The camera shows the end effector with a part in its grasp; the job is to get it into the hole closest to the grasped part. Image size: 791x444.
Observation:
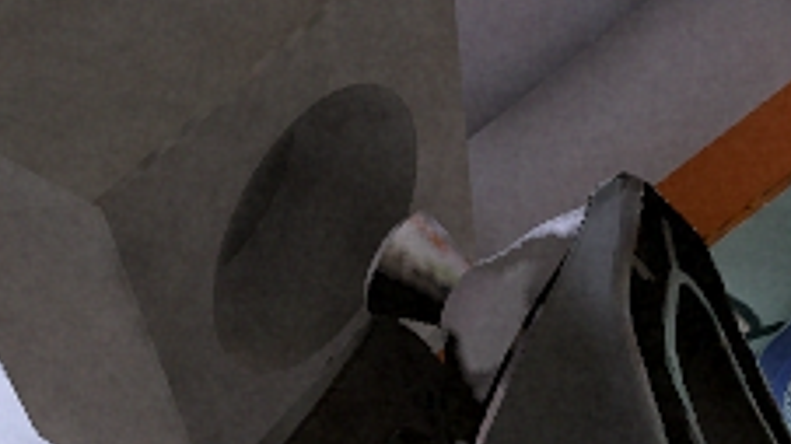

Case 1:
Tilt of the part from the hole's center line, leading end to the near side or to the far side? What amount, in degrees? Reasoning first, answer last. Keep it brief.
If it were straight, the part would be seen about 63° from end-on
It's seen about 70° from end-on
Its back end leans 70 - 63 = 7° to the far side, so its leading end points to the near side
Final answer: near side, 7°
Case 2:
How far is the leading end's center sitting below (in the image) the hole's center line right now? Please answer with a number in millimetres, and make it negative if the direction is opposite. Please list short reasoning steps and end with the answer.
Leading end at [393, 258], hole at [323, 230]
Gap along the axis ≈ 9.3 mm
Pushed straight in, it lands at [328, 226]
Its miss has a component of 5.8 px toward the top of the picture
Scale that way ≈ 8.78 px/mm
Offset = 5.8 / 8.78 = 0.7 mm
Final answer: -0.7
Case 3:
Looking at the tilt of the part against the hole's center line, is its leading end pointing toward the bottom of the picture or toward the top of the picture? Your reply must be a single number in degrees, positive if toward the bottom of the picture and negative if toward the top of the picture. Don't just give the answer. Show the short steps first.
Leading end at [393, 258]
10 mm back along its center line: [468, 300]
If it were straight, that would be at [466, 295]
The difference has a component of 4.0 px toward the bottom of the picture
At about 9.21 px/mm, that's 4.0 / 9.21 = 0.4 mm
Its back end leans asin(0.4 / 10) = 2° that way, so its leading end points toward the top of the picture
Final answer: -2
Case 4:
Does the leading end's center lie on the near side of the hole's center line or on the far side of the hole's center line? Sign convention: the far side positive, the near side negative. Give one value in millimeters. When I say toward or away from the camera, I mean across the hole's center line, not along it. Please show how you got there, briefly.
Leading end at [393, 258], hole at [323, 230]
Gap along the axis ≈ 9.3 mm
Pushed straight in, it lands at [328, 226]
Its miss has a component of 2.3 px to the far side
Scale that way ≈ 4.46 px/mm
Offset = 2.3 / 4.46 = 0.5 mm
Final answer: +0.5
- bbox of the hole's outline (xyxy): [212, 82, 417, 374]
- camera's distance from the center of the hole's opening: 15.2 cm
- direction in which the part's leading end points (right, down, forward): [-0.85, -0.44, 0.30]
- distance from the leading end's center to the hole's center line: 0.8 mm
